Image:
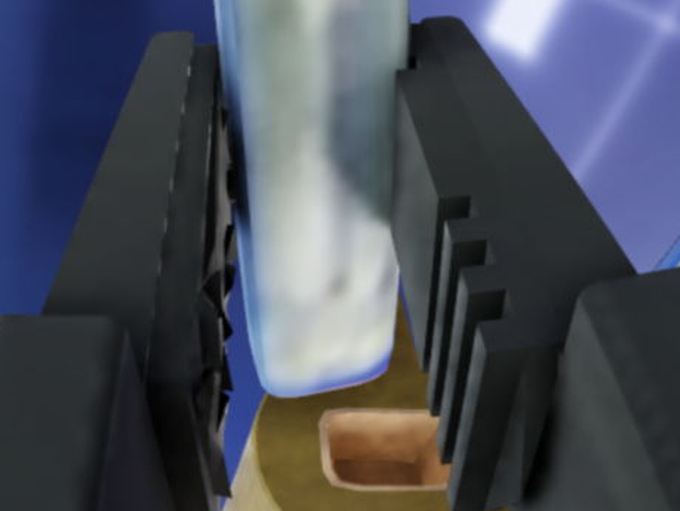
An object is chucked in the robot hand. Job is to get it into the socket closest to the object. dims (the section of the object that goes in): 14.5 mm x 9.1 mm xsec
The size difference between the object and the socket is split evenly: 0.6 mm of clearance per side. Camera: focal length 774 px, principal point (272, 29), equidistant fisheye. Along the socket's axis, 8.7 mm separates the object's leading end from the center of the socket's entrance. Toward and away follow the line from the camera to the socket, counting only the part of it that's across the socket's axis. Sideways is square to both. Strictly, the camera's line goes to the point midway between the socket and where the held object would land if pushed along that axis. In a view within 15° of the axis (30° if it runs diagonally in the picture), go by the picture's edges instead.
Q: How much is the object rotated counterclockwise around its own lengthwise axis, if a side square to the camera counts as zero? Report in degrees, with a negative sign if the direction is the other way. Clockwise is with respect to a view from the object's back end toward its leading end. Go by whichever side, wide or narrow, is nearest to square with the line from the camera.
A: 12
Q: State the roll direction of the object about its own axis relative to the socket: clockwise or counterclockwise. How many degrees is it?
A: 8° counterclockwise
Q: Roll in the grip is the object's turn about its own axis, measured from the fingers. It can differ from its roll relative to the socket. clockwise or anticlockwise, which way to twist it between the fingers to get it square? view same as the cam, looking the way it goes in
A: clockwise
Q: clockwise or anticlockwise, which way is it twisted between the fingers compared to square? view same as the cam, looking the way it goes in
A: anticlockwise
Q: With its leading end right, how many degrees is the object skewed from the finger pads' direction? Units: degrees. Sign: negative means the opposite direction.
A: 0
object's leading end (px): (321, 368)
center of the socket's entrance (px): (394, 448)
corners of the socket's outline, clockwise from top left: (325, 410), (448, 414), (464, 484), (332, 485)
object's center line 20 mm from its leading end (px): (316, 233)
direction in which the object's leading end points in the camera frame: [0.06, 0.90, 0.44]
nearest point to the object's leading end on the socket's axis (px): (418, 408)
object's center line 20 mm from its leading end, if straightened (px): (371, 241)
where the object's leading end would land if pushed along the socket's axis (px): (303, 410)
